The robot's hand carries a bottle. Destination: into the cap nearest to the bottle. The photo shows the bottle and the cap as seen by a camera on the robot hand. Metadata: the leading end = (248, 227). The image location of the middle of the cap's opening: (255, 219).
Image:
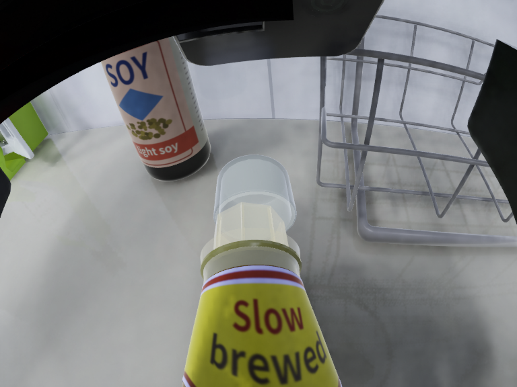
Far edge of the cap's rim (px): (255, 239)
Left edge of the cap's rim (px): (218, 220)
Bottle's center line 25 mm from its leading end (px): (252, 286)
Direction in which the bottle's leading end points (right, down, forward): [-0.07, -0.65, 0.75]
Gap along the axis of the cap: 4 mm
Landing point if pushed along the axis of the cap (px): (248, 219)
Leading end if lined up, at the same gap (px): (255, 226)
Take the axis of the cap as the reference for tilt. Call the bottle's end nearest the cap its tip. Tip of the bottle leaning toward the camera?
No
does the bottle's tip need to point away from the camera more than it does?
no
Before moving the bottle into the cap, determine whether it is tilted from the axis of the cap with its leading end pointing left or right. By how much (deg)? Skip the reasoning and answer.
1° left
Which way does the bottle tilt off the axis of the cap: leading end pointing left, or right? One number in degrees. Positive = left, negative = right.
+1
